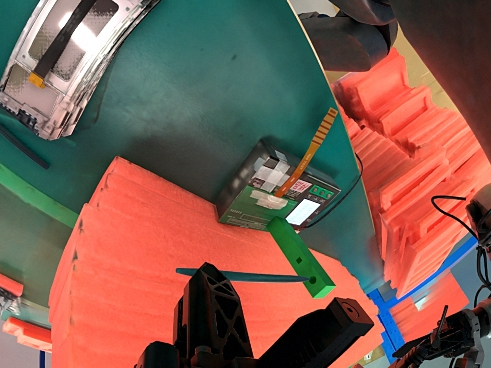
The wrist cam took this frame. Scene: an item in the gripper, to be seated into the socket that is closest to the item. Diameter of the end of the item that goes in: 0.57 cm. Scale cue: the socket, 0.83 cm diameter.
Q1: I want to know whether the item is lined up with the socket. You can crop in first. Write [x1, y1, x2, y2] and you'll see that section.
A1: [240, 210, 340, 310]
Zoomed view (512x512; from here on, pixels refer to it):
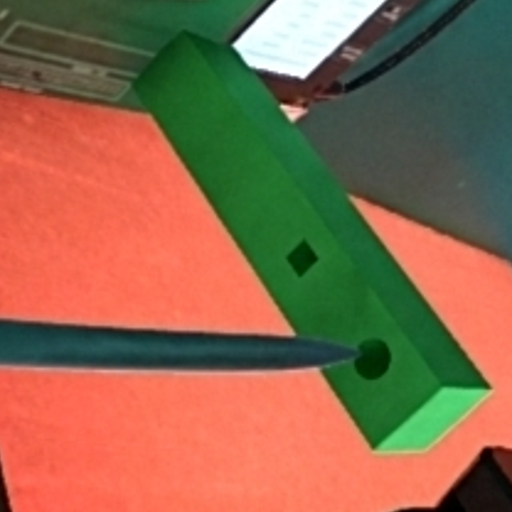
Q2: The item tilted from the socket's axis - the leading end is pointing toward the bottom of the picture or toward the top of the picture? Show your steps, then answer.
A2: Leading end at (357, 353)
50 mm back along its center line: (181, 350)
If it were straight, that would be at (185, 335)
The difference has a component of 16.1 px toward the bottom of the picture
At about 6.3 px/mm, that's 16.1 / 6.3 = 2.6 mm
Its tail end leans asin(2.6 / 50) = 3° that way, so its leading end points toward the top of the picture
Answer: Up
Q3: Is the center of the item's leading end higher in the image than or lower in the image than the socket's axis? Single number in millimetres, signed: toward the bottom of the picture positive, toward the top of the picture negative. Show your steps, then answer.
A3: Leading end at (357, 353), socket at (372, 358)
Gap along the axis ≈ 5.0 mm
Pushed straight in, it lands at (371, 354)
Its miss has a component of 3.9 px toward the top of the picture
Scale that way ≈ 5.21 px/mm
Offset = 3.9 / 5.21 = 0.7 mm
Answer: -0.7
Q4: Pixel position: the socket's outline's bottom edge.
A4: (369, 380)
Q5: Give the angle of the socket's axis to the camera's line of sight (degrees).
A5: 32
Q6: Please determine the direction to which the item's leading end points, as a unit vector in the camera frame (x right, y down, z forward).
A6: [0.74, 0.30, 0.61]
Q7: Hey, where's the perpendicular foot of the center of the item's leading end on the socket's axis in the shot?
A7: (358, 357)
